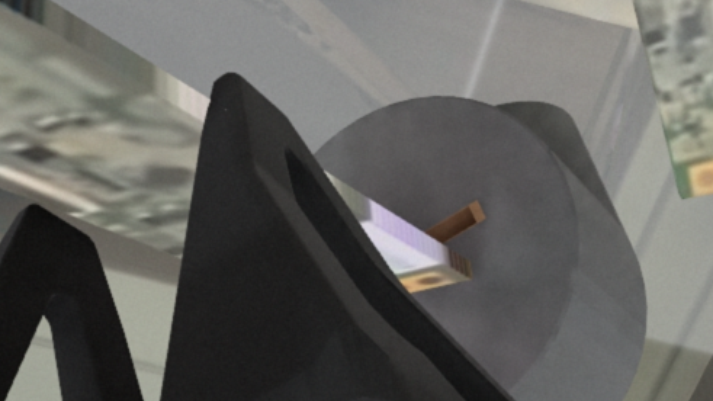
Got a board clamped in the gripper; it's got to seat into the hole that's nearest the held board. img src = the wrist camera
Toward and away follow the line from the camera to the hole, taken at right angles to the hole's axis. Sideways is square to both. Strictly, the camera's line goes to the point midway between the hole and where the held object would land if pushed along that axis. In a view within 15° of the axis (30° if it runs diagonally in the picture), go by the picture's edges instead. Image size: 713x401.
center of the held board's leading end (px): (392, 288)
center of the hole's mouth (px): (400, 257)
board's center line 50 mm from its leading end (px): (265, 225)
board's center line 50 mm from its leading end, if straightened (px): (259, 205)
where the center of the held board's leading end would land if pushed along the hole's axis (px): (396, 290)
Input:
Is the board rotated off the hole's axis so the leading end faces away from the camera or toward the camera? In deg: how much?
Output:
away, 4.3 degrees
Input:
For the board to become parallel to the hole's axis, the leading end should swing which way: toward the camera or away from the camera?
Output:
toward
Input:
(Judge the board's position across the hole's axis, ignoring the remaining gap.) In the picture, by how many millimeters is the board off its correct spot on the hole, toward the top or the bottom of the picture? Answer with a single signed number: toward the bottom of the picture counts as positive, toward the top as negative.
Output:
+7 mm
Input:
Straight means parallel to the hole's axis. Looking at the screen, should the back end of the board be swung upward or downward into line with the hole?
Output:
upward
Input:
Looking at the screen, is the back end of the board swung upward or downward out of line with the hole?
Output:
downward
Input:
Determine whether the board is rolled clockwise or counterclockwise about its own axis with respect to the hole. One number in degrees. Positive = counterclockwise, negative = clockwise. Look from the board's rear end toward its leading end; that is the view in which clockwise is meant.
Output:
-17.2
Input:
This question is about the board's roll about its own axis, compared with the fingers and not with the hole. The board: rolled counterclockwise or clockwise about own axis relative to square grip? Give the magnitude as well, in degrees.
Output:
clockwise, 16.1 degrees
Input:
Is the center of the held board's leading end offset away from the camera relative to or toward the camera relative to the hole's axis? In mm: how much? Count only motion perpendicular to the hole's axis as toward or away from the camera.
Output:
toward, 4 mm
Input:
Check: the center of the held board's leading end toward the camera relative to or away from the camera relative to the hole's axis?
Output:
toward
